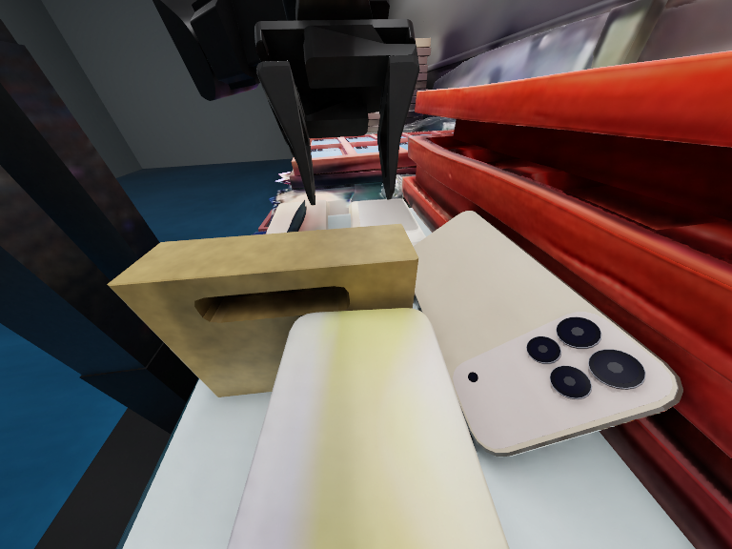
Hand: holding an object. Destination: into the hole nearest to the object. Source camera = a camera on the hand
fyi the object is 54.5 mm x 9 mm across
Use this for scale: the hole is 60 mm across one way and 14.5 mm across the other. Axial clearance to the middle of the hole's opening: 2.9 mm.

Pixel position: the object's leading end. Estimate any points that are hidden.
[360, 314]
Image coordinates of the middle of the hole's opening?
[275, 305]
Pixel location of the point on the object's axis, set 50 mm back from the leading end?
[364, 468]
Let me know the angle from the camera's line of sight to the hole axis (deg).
47 degrees
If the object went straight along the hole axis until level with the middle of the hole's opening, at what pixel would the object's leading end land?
[360, 308]
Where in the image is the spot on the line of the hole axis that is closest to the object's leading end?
[273, 310]
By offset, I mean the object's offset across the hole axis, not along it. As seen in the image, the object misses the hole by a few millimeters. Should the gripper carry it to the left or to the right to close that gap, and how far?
To the left, 35 mm
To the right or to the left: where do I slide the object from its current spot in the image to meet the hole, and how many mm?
To the left, 35 mm
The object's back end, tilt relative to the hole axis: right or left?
Left
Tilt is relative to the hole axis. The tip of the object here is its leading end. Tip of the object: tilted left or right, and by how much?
Right by 3°
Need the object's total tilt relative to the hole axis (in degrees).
3 degrees
